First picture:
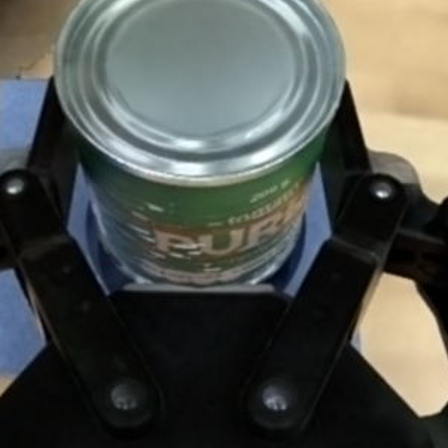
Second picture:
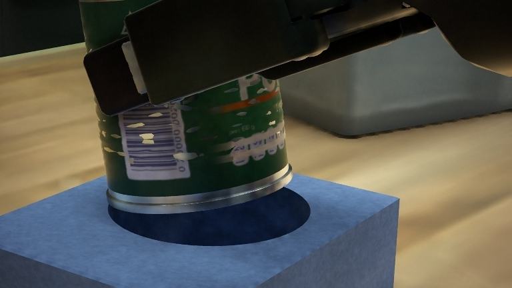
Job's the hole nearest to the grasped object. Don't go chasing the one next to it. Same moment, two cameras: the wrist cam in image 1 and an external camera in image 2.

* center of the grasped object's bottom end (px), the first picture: [198, 201]
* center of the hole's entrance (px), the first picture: [196, 221]
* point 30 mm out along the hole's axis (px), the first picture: [197, 194]
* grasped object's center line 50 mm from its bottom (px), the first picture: [199, 113]
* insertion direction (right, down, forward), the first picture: [-0.05, 0.35, 0.93]
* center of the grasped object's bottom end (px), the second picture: [200, 186]
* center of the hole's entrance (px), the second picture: [209, 206]
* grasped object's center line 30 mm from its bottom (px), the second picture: [189, 105]
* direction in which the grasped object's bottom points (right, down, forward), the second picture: [0.12, 0.97, 0.21]
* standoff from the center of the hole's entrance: 6.5 mm
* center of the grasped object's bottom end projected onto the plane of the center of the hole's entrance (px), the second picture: [200, 203]
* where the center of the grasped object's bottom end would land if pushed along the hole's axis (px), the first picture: [198, 207]
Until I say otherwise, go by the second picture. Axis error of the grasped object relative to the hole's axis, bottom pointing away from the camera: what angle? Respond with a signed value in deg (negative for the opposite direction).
-5
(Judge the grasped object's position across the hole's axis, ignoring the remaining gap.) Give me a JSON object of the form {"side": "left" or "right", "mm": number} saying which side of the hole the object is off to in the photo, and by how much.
{"side": "left", "mm": 3.5}
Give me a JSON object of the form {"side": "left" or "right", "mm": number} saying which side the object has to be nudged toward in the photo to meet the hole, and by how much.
{"side": "right", "mm": 3.5}
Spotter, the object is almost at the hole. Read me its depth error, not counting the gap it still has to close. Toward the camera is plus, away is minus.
-3.5 mm
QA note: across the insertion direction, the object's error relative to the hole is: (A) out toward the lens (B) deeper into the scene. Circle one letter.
B
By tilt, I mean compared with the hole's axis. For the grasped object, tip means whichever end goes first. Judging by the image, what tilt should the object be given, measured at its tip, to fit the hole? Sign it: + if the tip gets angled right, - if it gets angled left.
-8°
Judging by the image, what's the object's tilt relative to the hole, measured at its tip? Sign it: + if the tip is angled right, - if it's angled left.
8°
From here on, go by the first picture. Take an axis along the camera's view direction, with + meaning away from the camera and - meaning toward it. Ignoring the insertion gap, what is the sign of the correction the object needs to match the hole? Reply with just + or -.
-
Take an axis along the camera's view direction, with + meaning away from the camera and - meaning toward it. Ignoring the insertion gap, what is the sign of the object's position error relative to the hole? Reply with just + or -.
+
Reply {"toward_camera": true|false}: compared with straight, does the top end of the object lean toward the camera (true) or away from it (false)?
{"toward_camera": false}
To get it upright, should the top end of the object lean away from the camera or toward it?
toward
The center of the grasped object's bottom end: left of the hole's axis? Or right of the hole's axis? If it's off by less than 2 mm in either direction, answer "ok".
ok
